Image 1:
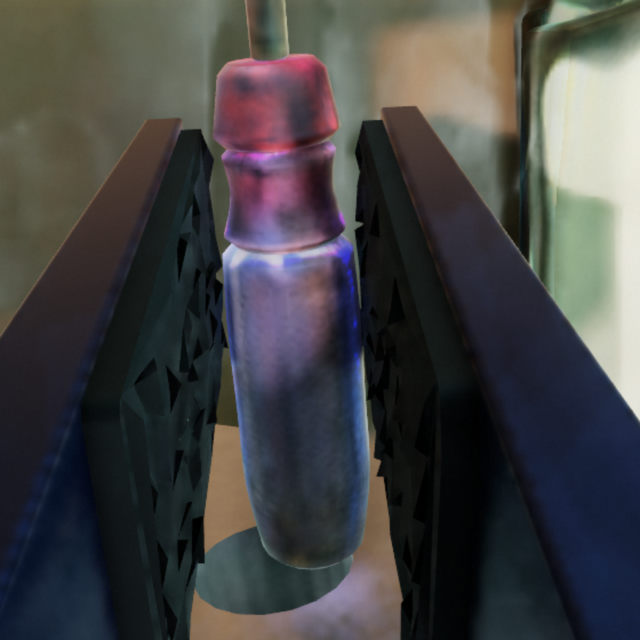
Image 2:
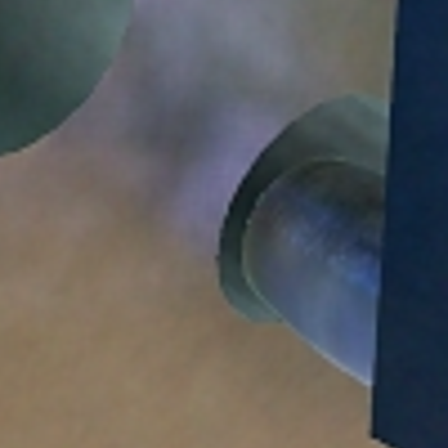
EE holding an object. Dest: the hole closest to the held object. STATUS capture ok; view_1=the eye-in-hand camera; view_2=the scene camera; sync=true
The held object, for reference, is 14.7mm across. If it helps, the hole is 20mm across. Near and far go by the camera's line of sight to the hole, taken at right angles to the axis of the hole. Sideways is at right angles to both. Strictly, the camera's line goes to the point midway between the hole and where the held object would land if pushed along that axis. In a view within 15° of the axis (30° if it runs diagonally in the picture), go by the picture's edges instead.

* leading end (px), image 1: [313, 544]
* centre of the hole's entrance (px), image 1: [272, 564]
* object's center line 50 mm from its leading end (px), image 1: [276, 130]
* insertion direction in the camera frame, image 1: [0.14, 0.94, 0.30]
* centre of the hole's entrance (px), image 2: [316, 210]
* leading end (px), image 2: [295, 223]
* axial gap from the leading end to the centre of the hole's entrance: 3.1 mm
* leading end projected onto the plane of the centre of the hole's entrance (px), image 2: [268, 204]
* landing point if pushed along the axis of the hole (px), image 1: [316, 566]

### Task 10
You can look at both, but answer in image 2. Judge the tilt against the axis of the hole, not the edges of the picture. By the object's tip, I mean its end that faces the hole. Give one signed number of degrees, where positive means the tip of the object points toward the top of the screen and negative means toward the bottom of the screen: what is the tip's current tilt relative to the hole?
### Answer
-1.7

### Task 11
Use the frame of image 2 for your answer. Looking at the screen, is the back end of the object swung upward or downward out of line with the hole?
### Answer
upward

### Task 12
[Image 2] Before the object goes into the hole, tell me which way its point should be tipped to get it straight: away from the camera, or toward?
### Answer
Toward

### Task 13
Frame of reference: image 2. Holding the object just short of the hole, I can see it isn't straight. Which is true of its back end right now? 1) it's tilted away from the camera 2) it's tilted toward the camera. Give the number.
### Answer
2

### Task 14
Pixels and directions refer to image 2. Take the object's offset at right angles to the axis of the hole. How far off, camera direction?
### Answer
5.5 mm too close to the camera.

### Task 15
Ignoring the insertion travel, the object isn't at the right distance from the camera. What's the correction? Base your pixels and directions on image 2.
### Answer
Move it farther from the camera.

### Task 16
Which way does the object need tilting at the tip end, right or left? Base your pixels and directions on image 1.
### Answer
Right

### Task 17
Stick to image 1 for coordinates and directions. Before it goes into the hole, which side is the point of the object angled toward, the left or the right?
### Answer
It's angled toward the left.
